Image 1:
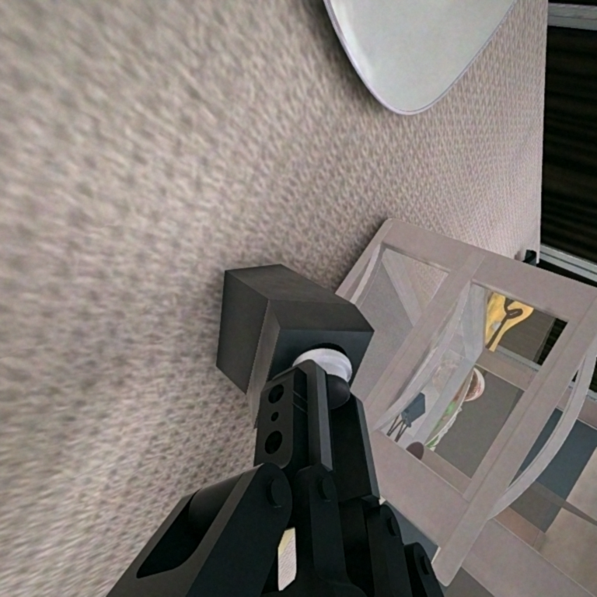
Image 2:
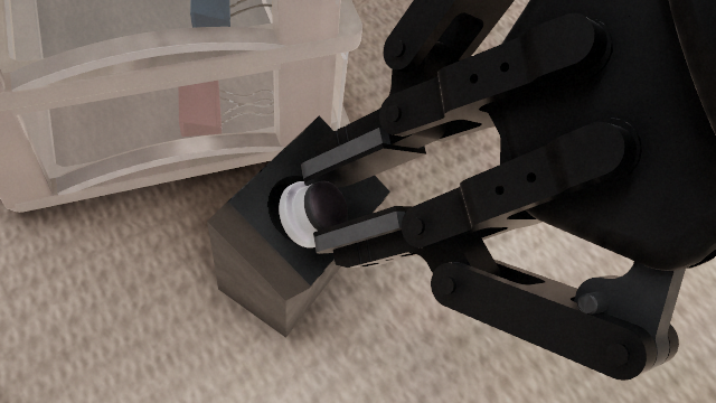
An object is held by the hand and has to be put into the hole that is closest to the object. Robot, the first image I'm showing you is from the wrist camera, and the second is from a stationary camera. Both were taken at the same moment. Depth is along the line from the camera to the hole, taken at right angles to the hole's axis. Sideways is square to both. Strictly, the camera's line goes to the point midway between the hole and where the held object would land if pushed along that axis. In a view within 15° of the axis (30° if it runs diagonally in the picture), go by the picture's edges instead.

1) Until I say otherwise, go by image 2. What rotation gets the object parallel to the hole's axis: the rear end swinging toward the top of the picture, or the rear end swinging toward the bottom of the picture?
Up
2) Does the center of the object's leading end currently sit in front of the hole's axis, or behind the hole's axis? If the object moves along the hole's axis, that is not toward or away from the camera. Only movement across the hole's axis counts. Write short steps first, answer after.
Image 2: leading end at (302, 215), hole at (301, 209)
Image 1: leading end at (321, 367), hole at (318, 367)
Let g be the gap along the axis, d the offset away from image 2's camera, and s the offset downward in image 2
s ≈ 2.1 mm
In image 2 it looks -0.9 mm out along the axis: 0.55 g + 0.84 d - 0.01 s = -0.9
In image 1 it looks 1.1 mm across the axis (right is positive): -0.68 d - 0.73 s = 1.1
Solving: g = 4.3 mm, d = -3.9 mm
Final answer: In front
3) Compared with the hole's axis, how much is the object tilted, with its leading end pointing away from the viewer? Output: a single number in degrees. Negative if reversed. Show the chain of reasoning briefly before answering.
If it were straight, the object would be seen about 33° from end-on
It's seen about 46° from end-on
Its rear end leans 46 - 33 = 13° away from the viewer, so its leading end points toward the viewer
Final answer: -13
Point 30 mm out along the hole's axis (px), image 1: (347, 427)
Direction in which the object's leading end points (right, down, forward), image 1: [-0.02, -0.64, 0.77]
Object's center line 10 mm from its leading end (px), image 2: (323, 208)
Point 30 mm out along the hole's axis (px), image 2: (342, 178)
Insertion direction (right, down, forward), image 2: [-0.50, 0.34, 0.79]
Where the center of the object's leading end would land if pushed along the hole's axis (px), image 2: (297, 219)
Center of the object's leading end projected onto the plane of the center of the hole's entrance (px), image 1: (317, 359)
